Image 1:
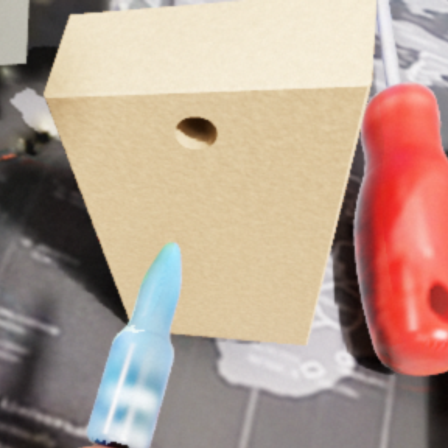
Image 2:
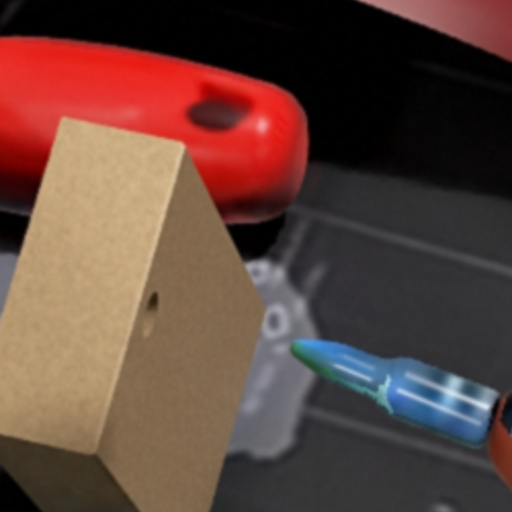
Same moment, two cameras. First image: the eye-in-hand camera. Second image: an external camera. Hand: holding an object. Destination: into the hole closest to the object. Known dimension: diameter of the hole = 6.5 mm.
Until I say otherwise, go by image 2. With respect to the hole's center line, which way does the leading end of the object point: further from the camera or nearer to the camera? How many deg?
Nearer, 8 degrees
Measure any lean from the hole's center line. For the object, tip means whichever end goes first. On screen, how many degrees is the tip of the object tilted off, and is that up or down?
5°, up
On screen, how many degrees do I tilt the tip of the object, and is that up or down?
5°, down
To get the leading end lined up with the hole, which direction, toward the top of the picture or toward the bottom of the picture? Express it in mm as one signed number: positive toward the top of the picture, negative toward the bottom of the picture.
0.0
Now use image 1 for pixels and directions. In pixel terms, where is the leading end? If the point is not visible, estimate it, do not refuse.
[172, 243]
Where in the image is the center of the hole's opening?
[195, 133]
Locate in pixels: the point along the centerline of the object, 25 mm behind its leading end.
[133, 419]
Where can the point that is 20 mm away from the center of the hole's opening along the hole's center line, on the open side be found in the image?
[173, 243]
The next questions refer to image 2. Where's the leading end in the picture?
[290, 346]
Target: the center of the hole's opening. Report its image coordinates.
[150, 314]
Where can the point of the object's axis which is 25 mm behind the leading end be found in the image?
[465, 402]
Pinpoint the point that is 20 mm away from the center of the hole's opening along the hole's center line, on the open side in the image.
[289, 345]
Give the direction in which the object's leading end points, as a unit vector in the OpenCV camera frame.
[-0.95, -0.30, 0.08]
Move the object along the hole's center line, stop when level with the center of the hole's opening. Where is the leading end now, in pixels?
[149, 314]
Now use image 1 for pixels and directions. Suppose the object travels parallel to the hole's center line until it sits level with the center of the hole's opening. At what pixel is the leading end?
[194, 132]
